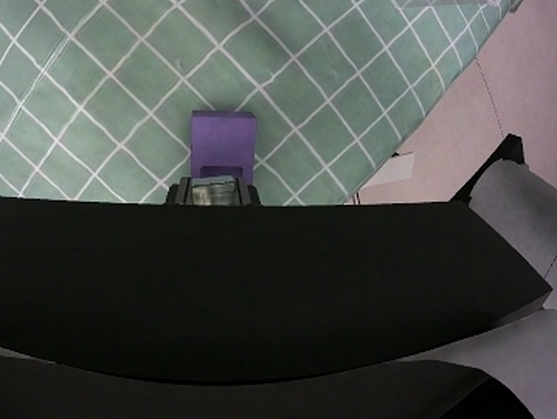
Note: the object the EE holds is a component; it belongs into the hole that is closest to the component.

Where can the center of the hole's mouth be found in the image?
(221, 180)
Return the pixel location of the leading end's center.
(213, 191)
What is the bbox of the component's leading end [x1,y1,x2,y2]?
[190, 174, 235, 207]
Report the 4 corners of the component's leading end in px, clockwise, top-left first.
(190, 178), (232, 174), (235, 202), (194, 207)
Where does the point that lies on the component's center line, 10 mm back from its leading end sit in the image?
(213, 195)
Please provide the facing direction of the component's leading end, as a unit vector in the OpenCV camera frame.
[-0.07, -0.24, 0.97]
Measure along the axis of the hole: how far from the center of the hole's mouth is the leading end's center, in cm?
Can't tell exactly at this size: roughly 0.00 to 2.00 cm. A closer look would help.
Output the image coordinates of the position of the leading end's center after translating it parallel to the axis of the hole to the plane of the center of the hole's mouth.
(212, 185)
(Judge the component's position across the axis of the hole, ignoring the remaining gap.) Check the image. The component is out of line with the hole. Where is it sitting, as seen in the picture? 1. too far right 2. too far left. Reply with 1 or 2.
2
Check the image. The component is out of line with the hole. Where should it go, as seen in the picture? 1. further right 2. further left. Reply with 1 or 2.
1
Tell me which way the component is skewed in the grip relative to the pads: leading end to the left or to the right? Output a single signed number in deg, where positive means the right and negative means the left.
-2
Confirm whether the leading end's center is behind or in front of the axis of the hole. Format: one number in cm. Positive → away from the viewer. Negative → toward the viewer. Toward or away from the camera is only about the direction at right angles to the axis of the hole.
0.25
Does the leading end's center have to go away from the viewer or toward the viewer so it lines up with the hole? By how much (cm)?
0.25 cm toward
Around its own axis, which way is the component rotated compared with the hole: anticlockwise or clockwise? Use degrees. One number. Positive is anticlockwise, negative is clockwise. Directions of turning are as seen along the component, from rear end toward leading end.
7
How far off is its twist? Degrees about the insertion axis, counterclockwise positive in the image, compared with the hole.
+7
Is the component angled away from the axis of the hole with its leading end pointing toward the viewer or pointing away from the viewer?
Away
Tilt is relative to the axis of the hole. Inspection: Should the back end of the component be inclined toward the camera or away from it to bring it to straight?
The back end should be inclined 7° away from the camera.
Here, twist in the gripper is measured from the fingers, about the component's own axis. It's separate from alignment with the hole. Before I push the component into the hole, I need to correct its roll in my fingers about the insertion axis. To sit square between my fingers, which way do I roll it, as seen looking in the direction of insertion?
Clockwise
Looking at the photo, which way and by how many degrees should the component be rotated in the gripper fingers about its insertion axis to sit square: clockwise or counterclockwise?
clockwise, 6°
